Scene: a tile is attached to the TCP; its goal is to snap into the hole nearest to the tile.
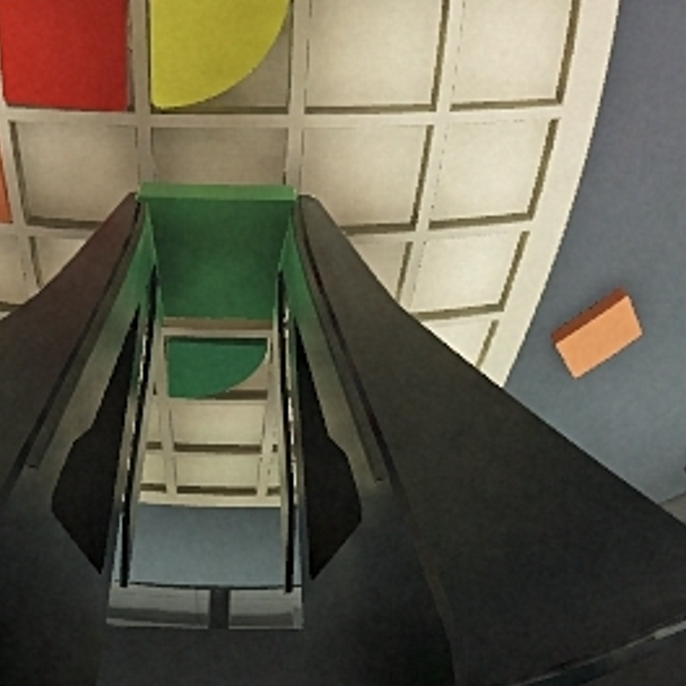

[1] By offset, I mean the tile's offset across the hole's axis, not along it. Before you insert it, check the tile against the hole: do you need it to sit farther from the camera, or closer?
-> Farther
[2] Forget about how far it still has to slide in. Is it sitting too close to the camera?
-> Yes
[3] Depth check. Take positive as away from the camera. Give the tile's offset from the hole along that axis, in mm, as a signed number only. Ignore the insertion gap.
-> -2.4
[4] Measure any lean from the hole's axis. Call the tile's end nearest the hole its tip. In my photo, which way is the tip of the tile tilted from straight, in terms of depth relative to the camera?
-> Away from the camera
